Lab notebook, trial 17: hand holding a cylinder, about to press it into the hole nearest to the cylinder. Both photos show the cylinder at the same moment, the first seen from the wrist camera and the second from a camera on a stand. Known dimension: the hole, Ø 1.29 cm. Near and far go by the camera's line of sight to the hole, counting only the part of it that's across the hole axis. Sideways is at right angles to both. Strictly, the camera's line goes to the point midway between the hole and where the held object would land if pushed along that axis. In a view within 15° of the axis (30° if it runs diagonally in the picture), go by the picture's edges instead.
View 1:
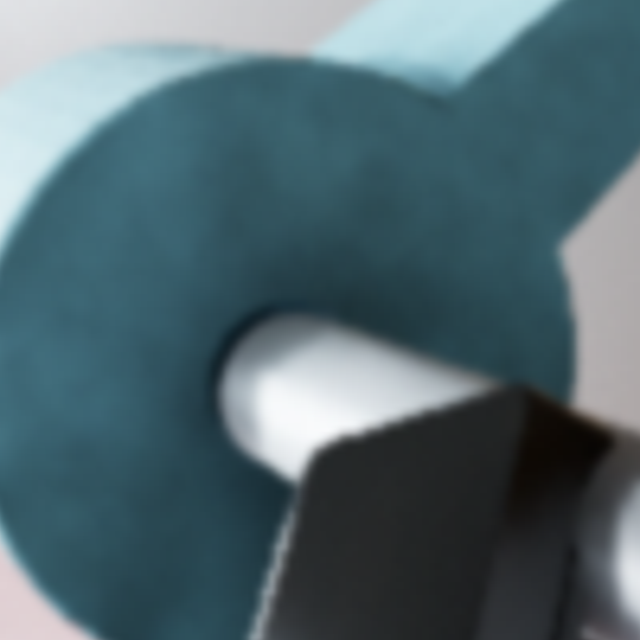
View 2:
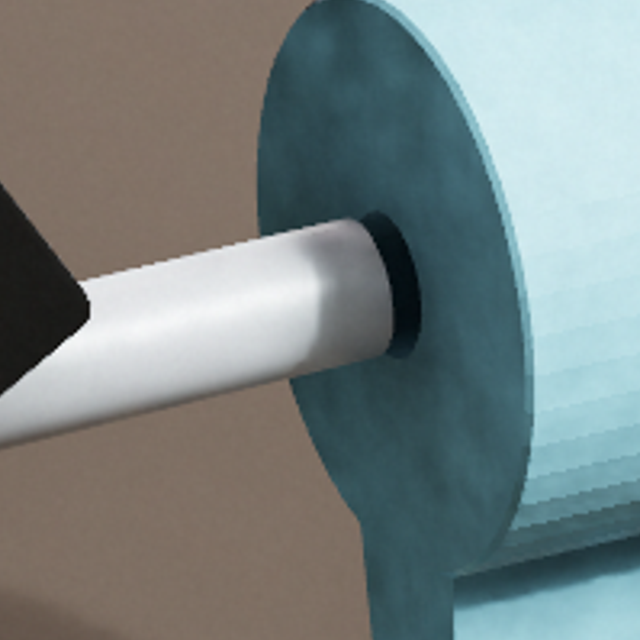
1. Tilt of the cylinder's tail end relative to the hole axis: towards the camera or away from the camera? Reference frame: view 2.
Away
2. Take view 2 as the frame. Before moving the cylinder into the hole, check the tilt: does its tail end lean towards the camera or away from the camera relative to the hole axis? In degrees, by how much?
4° away
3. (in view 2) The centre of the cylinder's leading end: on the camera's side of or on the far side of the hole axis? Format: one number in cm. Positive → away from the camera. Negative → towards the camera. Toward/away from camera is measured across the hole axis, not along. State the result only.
-0.04
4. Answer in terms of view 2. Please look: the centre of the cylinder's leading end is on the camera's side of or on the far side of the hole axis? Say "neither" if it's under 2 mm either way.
neither
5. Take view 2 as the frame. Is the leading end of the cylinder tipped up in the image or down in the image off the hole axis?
Up
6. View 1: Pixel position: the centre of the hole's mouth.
x=288, y=382
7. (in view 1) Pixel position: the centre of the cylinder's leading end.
x=291, y=388
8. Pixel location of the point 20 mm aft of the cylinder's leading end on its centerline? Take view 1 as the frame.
x=410, y=443
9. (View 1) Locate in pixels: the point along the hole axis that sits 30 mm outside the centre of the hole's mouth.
x=443, y=468
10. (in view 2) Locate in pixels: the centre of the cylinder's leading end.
x=365, y=286
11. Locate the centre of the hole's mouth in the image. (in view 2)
x=386, y=285
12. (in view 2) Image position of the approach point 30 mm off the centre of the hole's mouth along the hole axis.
x=69, y=351
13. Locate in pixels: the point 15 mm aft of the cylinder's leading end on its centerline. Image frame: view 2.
x=205, y=325
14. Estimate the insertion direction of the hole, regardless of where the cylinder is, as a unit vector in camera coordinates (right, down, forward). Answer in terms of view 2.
[0.86, -0.17, 0.48]
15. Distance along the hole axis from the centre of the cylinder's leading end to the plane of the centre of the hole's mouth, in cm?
0.21 cm
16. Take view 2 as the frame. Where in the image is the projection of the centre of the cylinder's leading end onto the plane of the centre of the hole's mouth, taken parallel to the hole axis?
x=387, y=281
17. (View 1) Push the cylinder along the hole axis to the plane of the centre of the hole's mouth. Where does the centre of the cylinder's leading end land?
x=282, y=383
